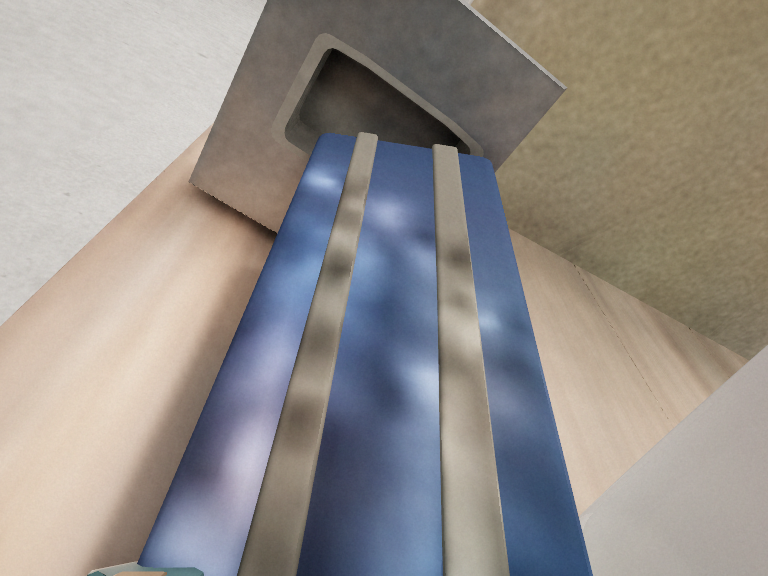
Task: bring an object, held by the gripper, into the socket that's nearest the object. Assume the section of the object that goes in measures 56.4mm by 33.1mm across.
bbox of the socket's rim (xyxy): [280, 40, 476, 223]
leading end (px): (399, 183)
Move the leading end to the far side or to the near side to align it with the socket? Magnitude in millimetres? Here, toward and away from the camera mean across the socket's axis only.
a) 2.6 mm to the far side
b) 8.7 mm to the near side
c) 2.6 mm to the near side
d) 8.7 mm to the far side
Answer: b
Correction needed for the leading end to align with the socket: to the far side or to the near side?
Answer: near side
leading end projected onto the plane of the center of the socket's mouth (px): (400, 169)
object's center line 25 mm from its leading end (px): (396, 224)
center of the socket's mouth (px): (377, 142)
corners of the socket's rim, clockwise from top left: (330, 40), (476, 148), (415, 223), (280, 136)
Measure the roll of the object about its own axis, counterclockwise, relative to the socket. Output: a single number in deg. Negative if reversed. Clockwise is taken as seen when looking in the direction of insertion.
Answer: 26
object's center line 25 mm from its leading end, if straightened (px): (397, 215)
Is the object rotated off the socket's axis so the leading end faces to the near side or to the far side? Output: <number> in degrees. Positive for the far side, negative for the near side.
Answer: -7
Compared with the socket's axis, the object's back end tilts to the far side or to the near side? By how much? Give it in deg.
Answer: 7° to the far side
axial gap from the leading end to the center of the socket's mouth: 13.8 mm
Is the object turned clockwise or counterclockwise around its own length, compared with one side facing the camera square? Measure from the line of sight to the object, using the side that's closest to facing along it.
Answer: clockwise
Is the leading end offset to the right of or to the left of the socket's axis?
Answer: right
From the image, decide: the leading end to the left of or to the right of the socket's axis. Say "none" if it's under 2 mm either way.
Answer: right
